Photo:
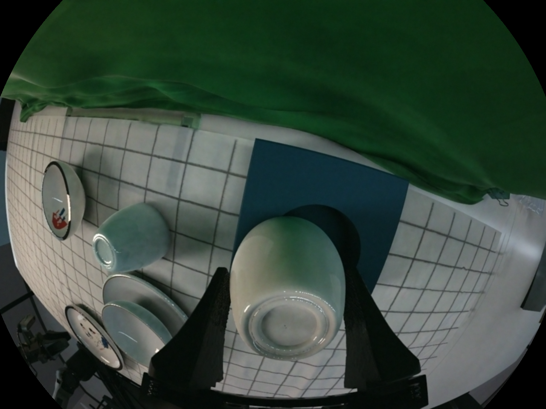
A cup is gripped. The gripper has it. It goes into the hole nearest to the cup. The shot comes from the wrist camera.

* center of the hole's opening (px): (312, 254)
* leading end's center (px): (285, 265)
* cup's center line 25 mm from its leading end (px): (286, 279)
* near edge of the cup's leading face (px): (276, 216)
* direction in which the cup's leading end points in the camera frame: [0.04, -0.07, 1.00]
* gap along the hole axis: 2.9 mm
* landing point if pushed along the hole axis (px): (285, 264)
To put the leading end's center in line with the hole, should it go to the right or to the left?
right
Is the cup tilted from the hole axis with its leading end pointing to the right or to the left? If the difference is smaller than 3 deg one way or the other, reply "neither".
neither
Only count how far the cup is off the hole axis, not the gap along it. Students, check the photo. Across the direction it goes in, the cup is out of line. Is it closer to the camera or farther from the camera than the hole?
Farther
